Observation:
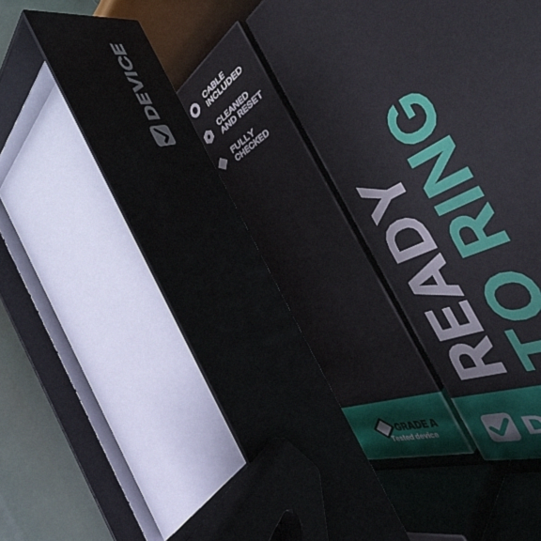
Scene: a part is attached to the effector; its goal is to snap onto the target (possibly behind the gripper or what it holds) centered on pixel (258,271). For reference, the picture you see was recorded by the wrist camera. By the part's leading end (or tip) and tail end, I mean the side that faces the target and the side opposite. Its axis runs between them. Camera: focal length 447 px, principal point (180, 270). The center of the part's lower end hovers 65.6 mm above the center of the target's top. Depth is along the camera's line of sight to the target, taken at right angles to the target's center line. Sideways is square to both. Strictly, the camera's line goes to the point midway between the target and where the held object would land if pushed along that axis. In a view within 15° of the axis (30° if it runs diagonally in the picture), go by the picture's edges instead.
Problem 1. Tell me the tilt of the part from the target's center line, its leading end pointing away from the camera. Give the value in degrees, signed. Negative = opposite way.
-1

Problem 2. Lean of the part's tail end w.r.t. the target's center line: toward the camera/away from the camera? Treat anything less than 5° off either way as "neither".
neither

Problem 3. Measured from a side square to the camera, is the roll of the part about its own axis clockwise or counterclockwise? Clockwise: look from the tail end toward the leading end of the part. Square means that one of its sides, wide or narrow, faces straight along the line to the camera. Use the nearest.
Clockwise

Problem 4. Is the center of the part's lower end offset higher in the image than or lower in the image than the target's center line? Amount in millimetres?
Lower, 12 mm

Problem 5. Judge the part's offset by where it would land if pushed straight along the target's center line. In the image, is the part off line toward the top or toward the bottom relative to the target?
Toward the bottom

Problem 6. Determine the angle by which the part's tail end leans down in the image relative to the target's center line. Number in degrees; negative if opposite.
1

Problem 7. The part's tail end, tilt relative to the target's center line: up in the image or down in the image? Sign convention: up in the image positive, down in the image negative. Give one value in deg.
-1

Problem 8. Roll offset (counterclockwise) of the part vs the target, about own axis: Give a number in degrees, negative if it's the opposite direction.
-1

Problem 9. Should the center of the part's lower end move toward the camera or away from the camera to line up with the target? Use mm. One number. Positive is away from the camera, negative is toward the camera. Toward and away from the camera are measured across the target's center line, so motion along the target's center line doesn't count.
9

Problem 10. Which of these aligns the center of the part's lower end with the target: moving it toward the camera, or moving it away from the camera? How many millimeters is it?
Away, 9 mm

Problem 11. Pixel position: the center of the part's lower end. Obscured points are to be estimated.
(187, 340)

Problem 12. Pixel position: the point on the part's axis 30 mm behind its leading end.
(124, 376)

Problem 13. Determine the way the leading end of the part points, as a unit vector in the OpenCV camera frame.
[0.70, -0.30, 0.65]

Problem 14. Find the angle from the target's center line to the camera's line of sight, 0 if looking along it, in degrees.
39°

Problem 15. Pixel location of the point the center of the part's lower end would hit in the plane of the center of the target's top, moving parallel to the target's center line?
(283, 287)
